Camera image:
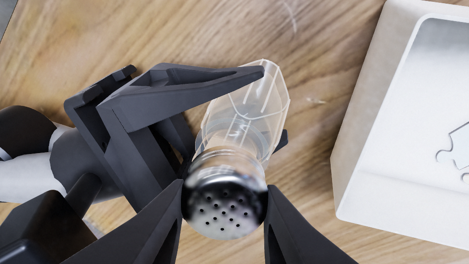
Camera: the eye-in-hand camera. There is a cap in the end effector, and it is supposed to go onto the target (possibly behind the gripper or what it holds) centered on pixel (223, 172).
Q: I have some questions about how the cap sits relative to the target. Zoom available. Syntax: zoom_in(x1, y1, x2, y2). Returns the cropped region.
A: zoom_in(160, 100, 320, 260)
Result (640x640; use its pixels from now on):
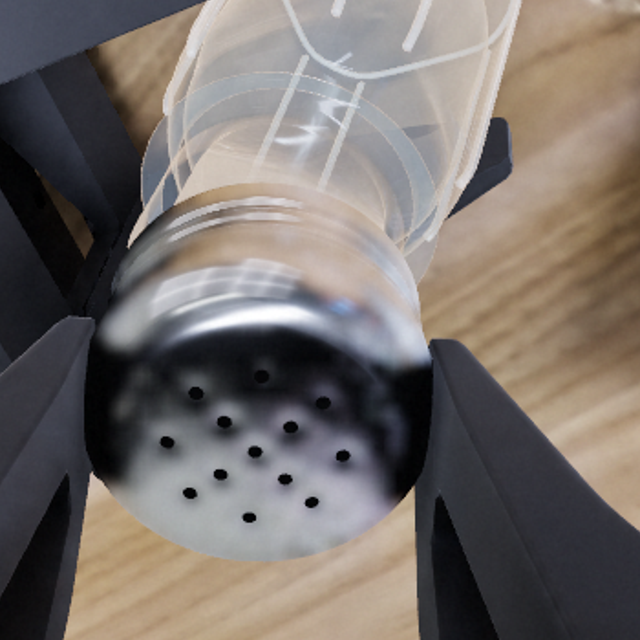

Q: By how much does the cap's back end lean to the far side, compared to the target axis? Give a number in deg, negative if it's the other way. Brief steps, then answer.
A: Leading end at [264, 320]
20 mm back along its center line: [256, 443]
If it were straight, that would be at [211, 458]
The difference has a component of 25.9 px to the near side
At about 7.47 px/mm, that's 25.9 / 7.47 = 3.5 mm
Its back end leans asin(3.5 / 20) = 10° that way, so its leading end points to the far side
Final answer: -10

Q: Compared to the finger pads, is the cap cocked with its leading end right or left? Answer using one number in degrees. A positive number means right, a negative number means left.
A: 0

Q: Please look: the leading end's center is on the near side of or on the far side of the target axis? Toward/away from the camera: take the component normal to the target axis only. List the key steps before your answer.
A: Leading end at [264, 320], target at [253, 289]
Gap along the axis ≈ 5.0 mm
Pushed straight on, it lands at [275, 291]
Its miss has a component of 6.0 px to the near side
Scale that way ≈ 6.88 px/mm
Offset = 6.0 / 6.88 = 0.9 mm
Final answer: Near side

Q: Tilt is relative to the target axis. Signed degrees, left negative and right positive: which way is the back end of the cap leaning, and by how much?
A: +10°

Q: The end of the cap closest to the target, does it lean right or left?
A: It leans left.

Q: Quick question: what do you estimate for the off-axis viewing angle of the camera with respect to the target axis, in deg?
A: 41

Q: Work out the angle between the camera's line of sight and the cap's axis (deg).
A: 34

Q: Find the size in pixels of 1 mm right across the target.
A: 9.0

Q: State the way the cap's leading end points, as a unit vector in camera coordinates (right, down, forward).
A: [0.01, -0.41, 0.91]
